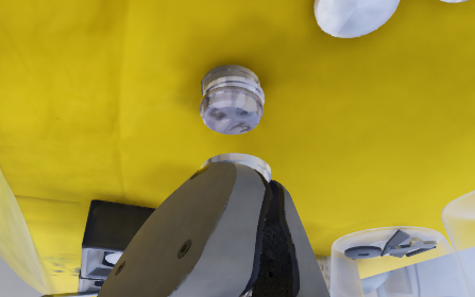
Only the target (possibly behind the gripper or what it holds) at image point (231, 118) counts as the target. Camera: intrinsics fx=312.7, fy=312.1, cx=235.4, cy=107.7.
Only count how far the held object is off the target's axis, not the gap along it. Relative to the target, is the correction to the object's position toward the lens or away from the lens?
Toward the lens
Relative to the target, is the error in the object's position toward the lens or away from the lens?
Away from the lens
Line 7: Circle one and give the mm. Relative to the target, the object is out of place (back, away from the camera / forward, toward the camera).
Back, away from the camera, 5 mm
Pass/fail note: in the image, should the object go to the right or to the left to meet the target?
To the left
